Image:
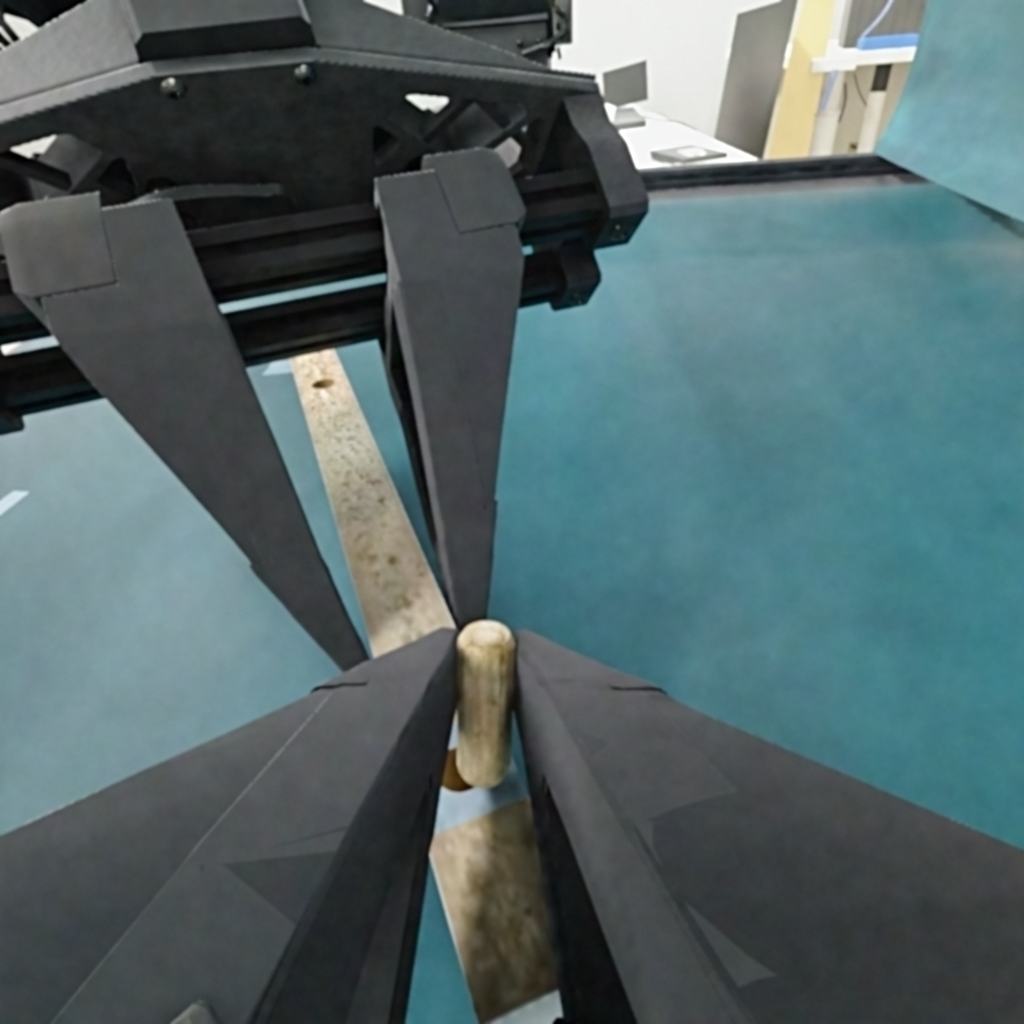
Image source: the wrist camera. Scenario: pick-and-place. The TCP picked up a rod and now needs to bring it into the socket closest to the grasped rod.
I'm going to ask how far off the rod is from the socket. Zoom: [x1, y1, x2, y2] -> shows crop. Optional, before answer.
[310, 540, 650, 880]
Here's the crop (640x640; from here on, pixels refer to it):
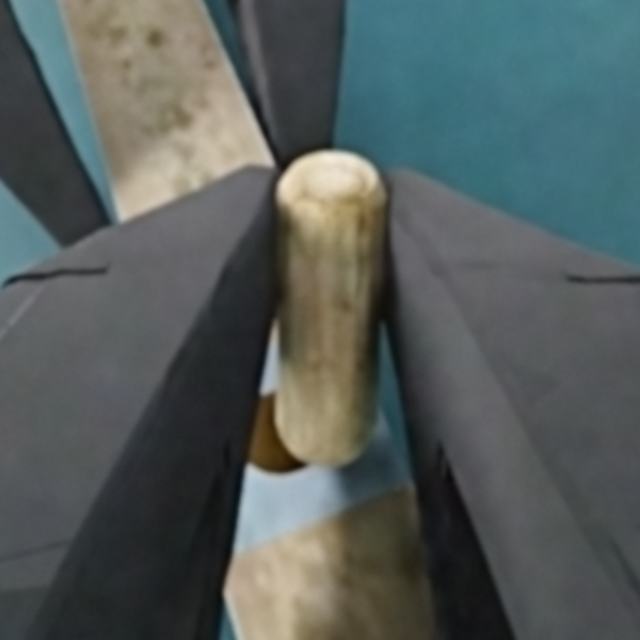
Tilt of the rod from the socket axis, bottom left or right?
Left
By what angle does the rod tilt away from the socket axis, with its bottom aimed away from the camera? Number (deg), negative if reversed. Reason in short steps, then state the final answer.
Bottom at [327, 436]
20 mm back along its center line: [331, 231]
If it were straight, that would be at [300, 277]
The difference has a component of 43.4 px away from the camera
At about 10.9 px/mm, that's 43.4 / 10.9 = 4.0 mm
Its rear end leans asin(4.0 / 20) = 12° that way, so its bottom points toward the camera
Final answer: -12
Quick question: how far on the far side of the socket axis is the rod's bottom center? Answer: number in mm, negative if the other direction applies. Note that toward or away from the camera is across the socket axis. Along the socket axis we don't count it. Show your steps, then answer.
Bottom at [327, 436], socket at [284, 430]
Gap along the axis ≈ 2.9 mm
Pushed straight in, it lands at [330, 456]
Its miss has a component of 36.1 px toward the camera
Scale that way ≈ 10.97 px/mm
Offset = 36.1 / 10.97 = 3.3 mm
Final answer: -3.3
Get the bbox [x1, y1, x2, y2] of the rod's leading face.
[277, 399, 376, 475]
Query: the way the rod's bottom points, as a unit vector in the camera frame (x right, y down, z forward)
[-0.03, 0.92, 0.40]
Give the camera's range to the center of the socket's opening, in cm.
11.0 cm
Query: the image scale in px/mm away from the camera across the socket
10.7
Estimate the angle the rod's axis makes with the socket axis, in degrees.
14°
